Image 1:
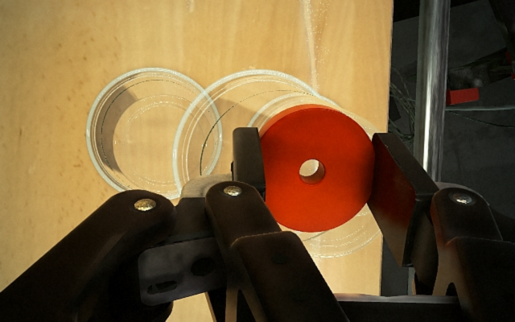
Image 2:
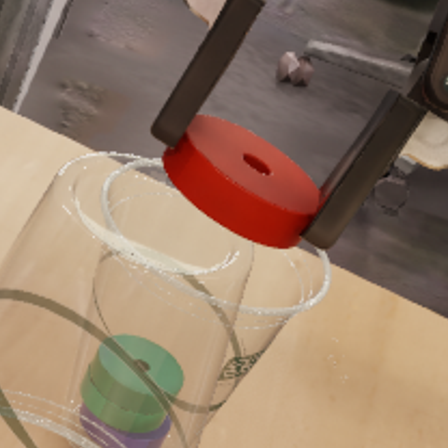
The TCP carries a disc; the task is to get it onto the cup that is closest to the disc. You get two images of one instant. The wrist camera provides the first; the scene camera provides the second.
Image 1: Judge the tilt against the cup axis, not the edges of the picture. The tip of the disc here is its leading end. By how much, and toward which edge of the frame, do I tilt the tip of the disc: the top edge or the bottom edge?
10° toward the bottom edge

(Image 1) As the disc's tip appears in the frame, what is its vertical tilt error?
Tip tilted up

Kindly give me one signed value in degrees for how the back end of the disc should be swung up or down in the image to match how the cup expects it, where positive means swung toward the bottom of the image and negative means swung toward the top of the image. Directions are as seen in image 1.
-10°

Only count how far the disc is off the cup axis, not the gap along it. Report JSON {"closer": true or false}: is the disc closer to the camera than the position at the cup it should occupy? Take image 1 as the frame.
{"closer": true}

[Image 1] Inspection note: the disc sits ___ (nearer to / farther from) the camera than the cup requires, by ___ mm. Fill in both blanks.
Nearer to, 16.4 mm

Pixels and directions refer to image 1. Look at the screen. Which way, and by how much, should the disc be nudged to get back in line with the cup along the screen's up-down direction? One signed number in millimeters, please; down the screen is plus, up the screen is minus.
+4.1 mm

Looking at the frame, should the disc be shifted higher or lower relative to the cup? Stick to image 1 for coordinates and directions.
Lower

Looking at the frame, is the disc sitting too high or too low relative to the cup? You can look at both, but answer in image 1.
Too high

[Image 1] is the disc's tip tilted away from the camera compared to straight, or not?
yes
